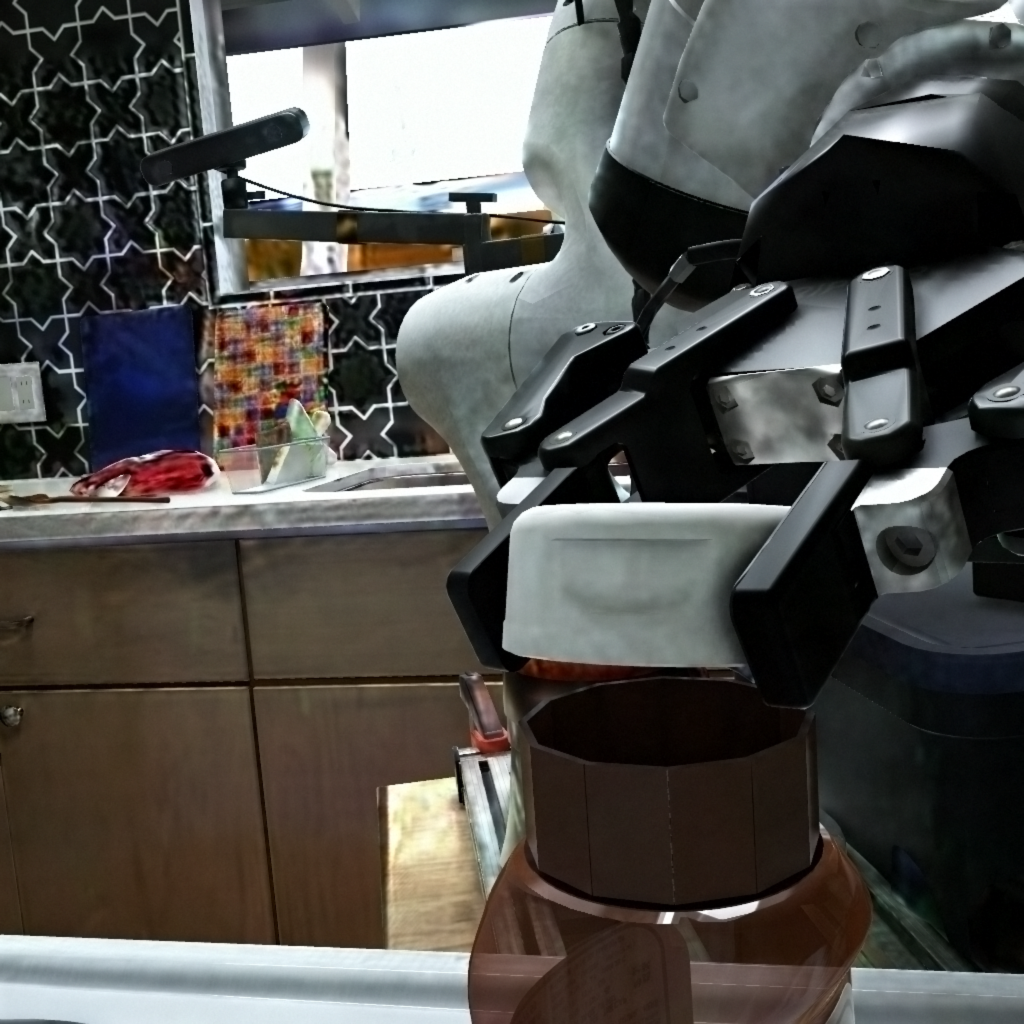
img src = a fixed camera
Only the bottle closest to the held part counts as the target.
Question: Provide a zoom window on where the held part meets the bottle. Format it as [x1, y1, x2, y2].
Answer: [360, 290, 940, 870]
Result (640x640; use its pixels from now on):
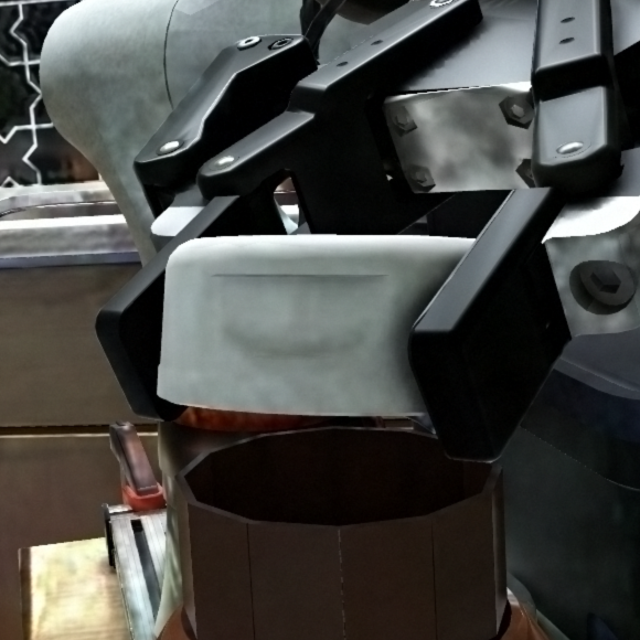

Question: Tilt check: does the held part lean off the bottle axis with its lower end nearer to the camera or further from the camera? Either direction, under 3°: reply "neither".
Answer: Nearer

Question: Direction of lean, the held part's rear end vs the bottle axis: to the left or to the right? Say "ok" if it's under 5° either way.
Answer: ok

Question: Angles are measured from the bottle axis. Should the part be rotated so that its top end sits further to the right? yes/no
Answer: no

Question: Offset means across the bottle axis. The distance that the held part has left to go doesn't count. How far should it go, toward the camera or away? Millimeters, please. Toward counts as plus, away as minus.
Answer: +8.3 mm

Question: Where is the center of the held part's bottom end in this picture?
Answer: [333, 397]

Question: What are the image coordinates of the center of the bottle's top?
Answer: [335, 470]

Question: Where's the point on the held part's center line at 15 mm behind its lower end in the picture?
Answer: [333, 299]

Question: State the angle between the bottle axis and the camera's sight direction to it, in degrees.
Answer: 72.2

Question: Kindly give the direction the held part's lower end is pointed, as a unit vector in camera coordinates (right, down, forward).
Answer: [-0.01, 1.00, -0.03]

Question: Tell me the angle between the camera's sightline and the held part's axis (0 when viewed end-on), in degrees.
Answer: 84.8

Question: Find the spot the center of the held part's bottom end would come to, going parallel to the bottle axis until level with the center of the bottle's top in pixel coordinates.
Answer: [337, 453]

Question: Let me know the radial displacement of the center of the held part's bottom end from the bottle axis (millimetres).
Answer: 8.3
